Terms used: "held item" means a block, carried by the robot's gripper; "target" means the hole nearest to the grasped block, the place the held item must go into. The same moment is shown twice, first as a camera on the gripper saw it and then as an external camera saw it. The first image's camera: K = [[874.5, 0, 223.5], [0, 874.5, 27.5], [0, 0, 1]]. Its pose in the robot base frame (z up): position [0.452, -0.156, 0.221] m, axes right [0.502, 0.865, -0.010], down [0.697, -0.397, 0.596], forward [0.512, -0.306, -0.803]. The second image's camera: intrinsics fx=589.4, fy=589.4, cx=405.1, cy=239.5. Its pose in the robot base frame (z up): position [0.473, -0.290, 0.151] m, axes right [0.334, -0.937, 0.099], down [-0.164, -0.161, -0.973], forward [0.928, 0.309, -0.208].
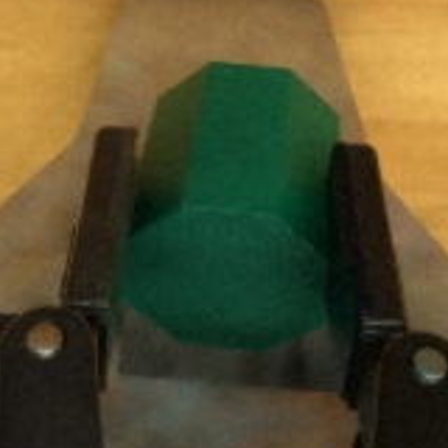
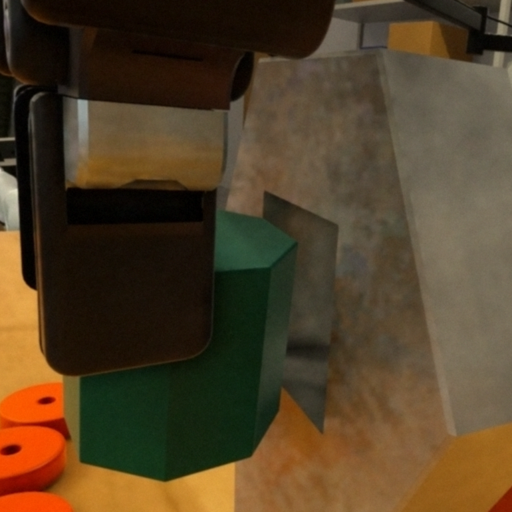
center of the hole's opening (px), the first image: (228, 289)
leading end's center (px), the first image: (232, 265)
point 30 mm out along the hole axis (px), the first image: (252, 188)
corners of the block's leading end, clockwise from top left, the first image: (200, 191), (283, 200), (270, 355), (171, 343)
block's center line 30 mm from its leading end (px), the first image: (237, 159)
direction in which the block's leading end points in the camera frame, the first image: [-0.03, 0.80, 0.59]
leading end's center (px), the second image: (271, 314)
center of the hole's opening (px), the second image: (290, 300)
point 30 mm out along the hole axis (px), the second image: (137, 314)
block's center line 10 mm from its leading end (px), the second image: (225, 321)
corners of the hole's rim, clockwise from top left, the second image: (263, 189), (338, 225), (323, 435), (255, 354)
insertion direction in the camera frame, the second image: [0.84, -0.03, 0.53]
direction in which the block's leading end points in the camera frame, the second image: [0.78, -0.06, 0.63]
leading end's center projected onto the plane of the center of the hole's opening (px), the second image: (289, 313)
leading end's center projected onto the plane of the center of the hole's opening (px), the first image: (229, 278)
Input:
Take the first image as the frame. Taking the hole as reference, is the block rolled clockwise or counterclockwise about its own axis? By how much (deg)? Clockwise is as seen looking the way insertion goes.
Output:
clockwise, 6°
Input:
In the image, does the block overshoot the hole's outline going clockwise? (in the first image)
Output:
Yes.
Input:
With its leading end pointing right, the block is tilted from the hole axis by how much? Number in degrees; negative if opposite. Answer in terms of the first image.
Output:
7
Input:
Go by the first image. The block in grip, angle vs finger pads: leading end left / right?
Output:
right
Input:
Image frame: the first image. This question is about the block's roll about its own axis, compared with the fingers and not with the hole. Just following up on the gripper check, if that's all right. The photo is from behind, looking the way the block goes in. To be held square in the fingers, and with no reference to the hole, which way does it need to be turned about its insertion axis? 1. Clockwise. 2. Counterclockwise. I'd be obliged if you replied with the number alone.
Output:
2
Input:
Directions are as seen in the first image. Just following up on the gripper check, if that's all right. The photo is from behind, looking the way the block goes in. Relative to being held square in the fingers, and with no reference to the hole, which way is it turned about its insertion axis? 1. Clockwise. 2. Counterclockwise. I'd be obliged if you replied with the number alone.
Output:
1
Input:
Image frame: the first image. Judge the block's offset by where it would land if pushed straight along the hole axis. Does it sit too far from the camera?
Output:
Yes.
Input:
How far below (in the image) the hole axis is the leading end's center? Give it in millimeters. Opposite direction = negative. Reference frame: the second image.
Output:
3
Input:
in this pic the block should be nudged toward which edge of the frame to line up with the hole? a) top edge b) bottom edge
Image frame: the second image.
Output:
a
